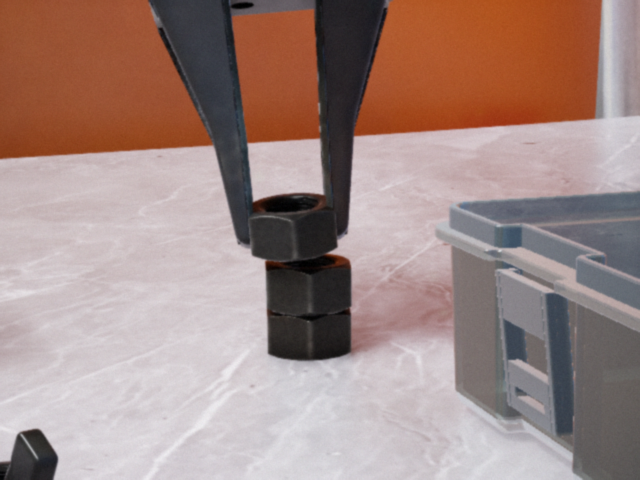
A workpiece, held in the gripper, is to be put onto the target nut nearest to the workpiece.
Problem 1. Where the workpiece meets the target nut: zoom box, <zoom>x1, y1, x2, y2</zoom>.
<zoom>160, 120, 390, 350</zoom>
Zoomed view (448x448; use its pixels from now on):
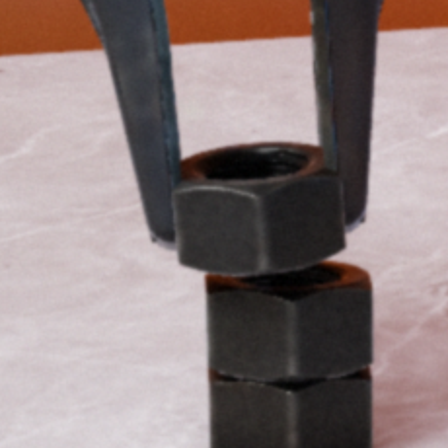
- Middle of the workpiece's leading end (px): (261, 251)
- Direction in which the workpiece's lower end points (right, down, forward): [0.08, 0.96, 0.28]
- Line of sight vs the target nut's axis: 78 degrees
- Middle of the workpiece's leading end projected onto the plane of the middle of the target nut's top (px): (261, 280)

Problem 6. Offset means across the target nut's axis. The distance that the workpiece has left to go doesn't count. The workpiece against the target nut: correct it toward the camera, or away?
away

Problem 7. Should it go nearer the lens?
No

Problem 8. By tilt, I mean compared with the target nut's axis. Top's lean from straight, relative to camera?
6° toward the camera.

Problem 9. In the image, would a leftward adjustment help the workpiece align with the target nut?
No

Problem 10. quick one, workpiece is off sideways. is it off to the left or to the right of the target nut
to the left
